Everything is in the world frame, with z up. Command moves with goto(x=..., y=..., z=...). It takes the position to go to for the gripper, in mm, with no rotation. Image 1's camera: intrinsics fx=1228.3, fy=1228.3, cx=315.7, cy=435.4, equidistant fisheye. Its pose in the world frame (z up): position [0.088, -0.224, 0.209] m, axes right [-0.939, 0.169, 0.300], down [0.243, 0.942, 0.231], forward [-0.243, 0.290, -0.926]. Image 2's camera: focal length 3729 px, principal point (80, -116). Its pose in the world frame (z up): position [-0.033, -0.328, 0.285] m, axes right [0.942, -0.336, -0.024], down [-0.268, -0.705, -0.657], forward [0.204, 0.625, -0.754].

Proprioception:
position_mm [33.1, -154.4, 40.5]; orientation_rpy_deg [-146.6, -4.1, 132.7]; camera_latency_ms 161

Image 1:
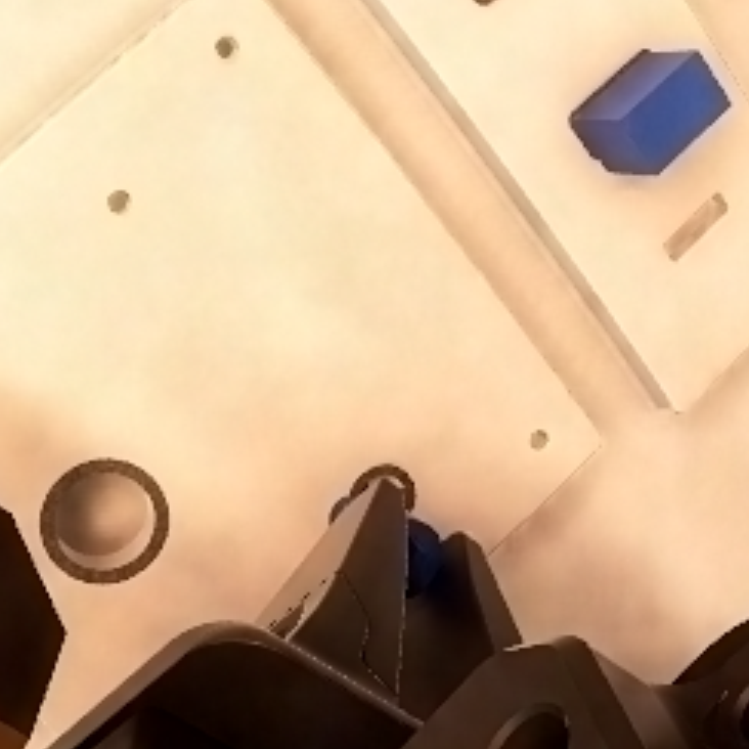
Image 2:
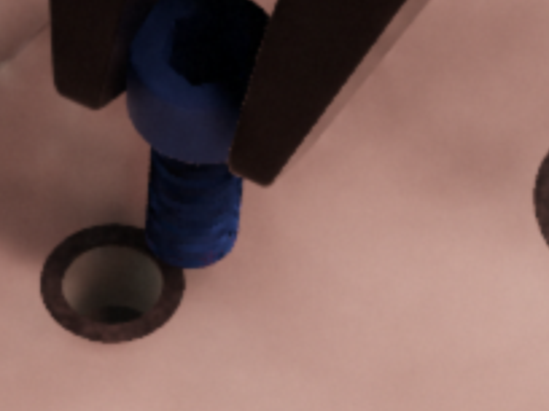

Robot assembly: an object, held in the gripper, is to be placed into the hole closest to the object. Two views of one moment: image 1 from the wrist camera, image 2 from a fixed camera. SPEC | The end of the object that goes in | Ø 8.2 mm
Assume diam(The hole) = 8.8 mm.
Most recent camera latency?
161 ms

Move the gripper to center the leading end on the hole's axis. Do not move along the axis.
goto(x=25.7, y=-154.5, z=40.5)

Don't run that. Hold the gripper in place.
goto(x=33.1, y=-154.4, z=40.5)
